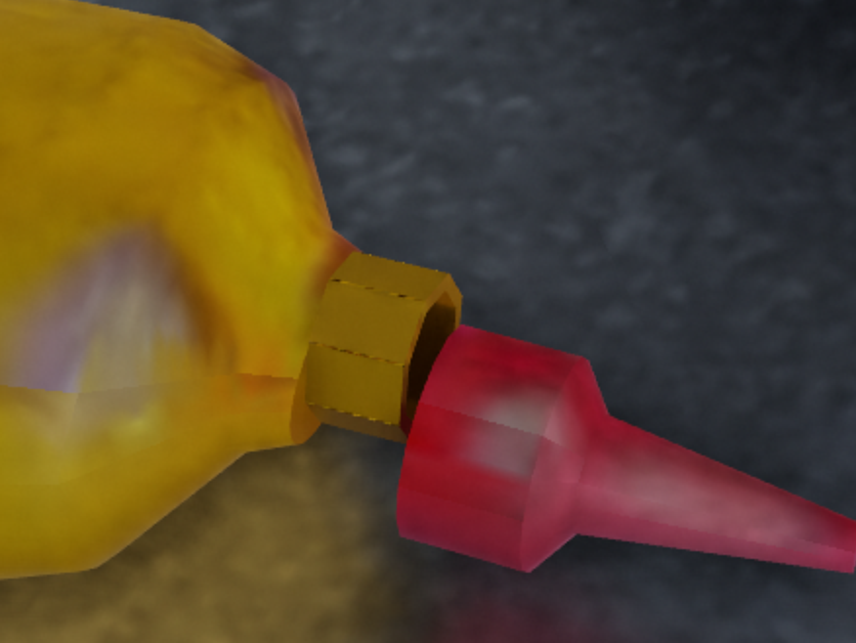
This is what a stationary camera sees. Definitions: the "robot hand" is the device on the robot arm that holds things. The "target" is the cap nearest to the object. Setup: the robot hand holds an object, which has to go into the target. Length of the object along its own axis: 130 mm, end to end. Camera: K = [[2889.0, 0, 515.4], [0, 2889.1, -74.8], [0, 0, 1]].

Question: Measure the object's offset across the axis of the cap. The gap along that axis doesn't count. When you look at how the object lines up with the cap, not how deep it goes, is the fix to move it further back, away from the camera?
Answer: Yes
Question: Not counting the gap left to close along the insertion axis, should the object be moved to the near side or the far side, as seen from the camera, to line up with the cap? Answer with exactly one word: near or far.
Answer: far
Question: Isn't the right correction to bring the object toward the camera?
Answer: No
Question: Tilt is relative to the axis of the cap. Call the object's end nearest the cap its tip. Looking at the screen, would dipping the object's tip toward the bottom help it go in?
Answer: Yes
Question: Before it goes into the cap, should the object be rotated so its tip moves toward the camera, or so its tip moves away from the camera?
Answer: It should be rotated so its tip moves away from the camera.
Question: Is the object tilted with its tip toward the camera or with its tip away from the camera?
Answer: It's tilted 2° with its tip toward the camera.
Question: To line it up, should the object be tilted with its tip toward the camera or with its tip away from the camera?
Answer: Tilt it 2° with its tip away from the camera.
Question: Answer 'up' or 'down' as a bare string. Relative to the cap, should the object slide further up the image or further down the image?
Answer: down
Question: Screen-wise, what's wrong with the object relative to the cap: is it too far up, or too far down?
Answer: It's too far up on the screen.
